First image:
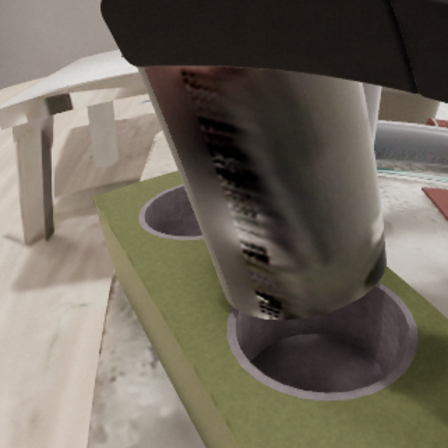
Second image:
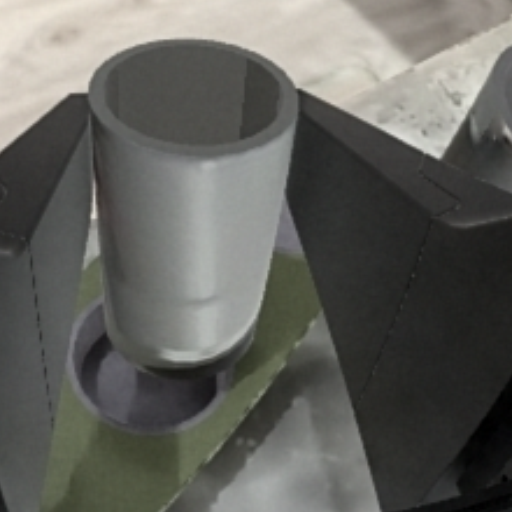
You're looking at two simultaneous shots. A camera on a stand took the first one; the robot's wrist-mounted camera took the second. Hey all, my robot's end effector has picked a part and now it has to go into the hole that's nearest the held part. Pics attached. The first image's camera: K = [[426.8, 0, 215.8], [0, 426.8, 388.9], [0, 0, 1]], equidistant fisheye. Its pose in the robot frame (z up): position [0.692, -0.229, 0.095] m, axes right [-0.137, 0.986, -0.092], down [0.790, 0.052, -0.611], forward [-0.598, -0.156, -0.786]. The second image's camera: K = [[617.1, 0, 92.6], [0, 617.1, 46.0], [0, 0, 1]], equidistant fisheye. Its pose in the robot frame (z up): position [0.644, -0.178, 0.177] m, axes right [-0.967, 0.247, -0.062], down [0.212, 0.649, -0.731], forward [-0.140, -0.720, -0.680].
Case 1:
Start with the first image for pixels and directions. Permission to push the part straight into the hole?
No. Tilt the part's rear end 13° to the right and 2° nearer to the camera, pivoting on its bottom. Shift the part 5 mm to the right and 8 mm nearer to the camera. Then guide it straight in.
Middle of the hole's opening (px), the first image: [324, 323]
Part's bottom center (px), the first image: [304, 267]
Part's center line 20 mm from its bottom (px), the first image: [282, 176]
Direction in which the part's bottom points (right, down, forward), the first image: [0.30, 0.65, 0.69]
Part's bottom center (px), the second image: [179, 318]
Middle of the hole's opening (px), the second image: [149, 356]
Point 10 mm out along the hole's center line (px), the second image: [150, 342]
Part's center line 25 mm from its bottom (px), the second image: [184, 246]
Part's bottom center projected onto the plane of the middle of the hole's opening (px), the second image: [177, 330]
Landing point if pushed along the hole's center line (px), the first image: [302, 295]
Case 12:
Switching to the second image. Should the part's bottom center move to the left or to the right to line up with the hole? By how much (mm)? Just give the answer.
Left, 6 mm
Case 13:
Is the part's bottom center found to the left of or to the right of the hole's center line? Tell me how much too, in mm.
Right, 6 mm
